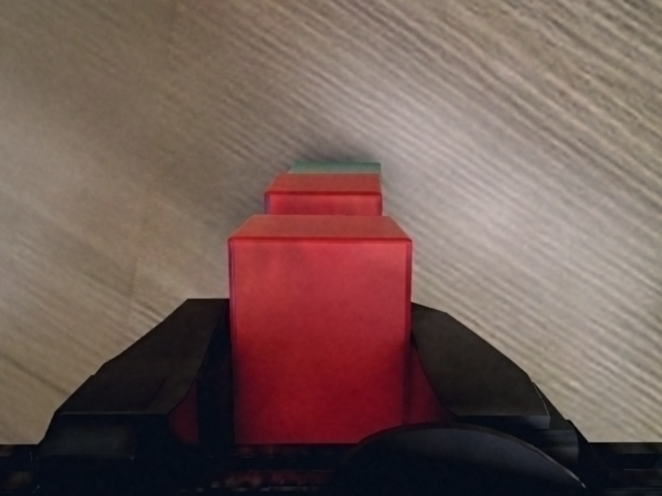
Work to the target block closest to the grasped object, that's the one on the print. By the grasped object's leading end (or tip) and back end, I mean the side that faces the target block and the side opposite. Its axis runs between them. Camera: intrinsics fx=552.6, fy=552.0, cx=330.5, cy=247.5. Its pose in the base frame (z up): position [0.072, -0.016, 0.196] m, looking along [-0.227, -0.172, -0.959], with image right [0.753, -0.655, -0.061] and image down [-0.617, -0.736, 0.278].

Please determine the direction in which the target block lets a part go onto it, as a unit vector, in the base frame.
[0.00, 0.00, -1.00]
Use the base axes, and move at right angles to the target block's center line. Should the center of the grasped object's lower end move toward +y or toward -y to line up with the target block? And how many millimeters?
+y, 1.3 mm
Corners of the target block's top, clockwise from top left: [261, 192], [382, 193], [379, 401], [271, 398]
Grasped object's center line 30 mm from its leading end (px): [320, 413]
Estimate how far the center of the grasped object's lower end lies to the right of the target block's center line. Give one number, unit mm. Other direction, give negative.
1.8
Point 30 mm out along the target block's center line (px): [313, 353]
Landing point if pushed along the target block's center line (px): [330, 302]
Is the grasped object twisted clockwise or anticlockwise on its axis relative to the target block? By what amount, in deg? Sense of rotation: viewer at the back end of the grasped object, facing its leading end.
Clockwise, 0.4 degrees
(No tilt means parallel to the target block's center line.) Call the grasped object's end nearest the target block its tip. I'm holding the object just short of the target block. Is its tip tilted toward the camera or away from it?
Away from the camera.
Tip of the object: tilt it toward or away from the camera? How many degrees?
Toward, 6.5°
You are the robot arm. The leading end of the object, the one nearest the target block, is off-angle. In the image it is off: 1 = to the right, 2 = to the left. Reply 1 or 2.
2
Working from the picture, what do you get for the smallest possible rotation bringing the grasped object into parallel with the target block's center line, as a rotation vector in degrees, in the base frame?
[2, -7, 0]
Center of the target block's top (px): [323, 302]
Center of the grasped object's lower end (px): [322, 349]
